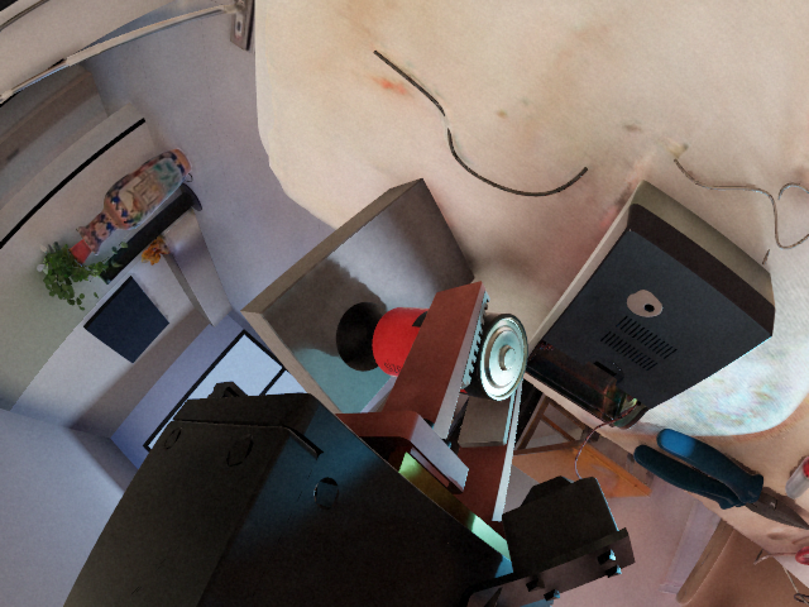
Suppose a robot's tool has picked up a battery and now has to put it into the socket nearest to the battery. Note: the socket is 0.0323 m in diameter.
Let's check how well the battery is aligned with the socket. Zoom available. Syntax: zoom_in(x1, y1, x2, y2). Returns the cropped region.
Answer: zoom_in(250, 210, 570, 530)
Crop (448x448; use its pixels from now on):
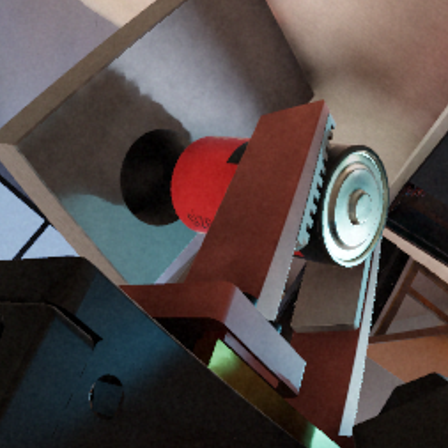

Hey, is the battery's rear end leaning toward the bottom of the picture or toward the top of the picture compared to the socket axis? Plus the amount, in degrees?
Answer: 1 deg down

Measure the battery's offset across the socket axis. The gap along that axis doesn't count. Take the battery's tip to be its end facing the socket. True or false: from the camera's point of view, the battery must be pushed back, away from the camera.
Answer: False
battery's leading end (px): (209, 184)
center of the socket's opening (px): (162, 177)
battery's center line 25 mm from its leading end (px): (265, 193)
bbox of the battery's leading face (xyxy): [169, 135, 244, 232]
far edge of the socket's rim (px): (200, 183)
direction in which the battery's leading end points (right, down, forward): [-0.66, -0.03, 0.75]
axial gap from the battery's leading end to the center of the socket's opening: 13.4 mm
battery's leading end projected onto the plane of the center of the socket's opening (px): (184, 181)
